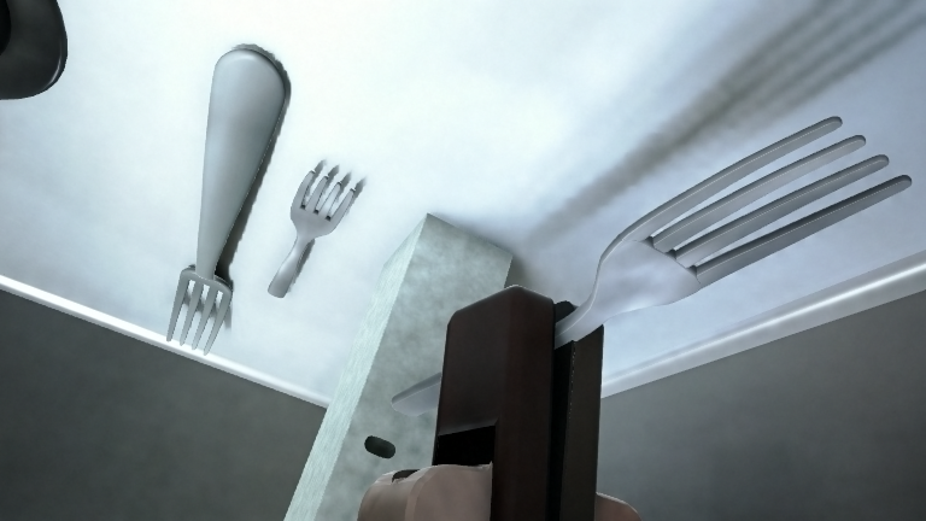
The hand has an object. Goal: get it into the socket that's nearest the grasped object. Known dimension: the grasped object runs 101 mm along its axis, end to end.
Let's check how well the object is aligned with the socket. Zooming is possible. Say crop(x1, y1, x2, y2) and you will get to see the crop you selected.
crop(320, 340, 480, 500)
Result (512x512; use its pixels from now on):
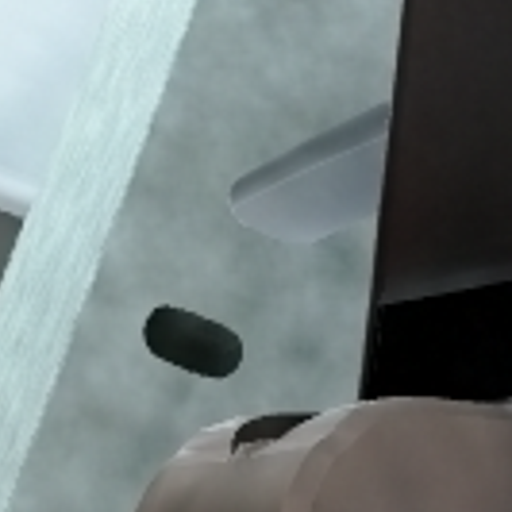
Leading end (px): [261, 217]
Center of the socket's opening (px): [193, 342]
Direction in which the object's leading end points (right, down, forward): [-0.53, 0.40, 0.74]
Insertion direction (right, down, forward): [-0.41, 0.37, 0.84]
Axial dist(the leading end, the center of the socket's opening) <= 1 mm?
No
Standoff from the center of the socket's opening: 22.4 mm
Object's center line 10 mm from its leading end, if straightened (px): [315, 187]
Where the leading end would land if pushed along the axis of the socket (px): [162, 273]
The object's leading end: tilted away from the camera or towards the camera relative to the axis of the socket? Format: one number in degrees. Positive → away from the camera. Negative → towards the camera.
-9
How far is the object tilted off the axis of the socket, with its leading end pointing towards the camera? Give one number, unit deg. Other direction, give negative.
+9
